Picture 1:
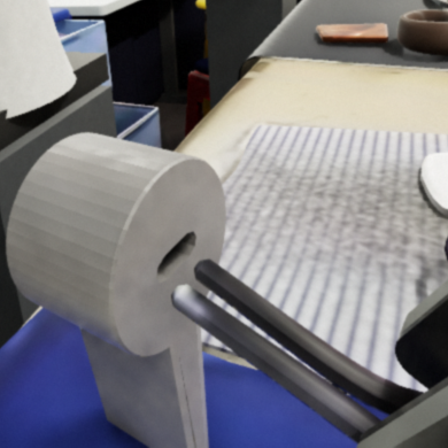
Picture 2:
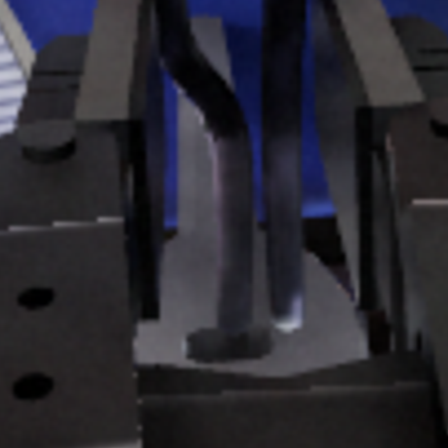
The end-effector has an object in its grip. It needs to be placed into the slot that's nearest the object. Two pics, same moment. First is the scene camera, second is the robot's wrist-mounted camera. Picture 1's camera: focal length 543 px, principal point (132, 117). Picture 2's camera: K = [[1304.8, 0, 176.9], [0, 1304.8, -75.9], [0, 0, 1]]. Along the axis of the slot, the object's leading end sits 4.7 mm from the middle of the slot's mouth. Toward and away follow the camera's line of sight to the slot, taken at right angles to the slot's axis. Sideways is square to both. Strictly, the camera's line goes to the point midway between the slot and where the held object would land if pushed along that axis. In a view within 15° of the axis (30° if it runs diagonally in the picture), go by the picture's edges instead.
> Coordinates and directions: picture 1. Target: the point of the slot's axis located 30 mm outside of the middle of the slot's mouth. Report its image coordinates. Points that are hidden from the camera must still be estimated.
(343, 317)
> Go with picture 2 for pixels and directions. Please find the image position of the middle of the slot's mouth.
(229, 344)
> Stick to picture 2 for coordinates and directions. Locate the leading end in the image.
(260, 328)
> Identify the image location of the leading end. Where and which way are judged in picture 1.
(185, 277)
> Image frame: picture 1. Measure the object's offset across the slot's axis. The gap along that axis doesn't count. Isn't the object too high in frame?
No
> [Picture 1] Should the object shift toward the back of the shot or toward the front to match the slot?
Toward the back
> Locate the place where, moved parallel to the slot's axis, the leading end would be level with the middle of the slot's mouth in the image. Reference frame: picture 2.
(260, 344)
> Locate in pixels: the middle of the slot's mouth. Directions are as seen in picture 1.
(177, 256)
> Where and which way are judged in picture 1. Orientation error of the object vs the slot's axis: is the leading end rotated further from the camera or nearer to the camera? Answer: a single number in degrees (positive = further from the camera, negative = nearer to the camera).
-13.6
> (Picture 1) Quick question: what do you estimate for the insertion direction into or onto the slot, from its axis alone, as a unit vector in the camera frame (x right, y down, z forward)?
[-0.78, -0.15, 0.60]
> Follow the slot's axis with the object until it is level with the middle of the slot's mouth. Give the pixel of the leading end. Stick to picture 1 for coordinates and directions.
(163, 268)
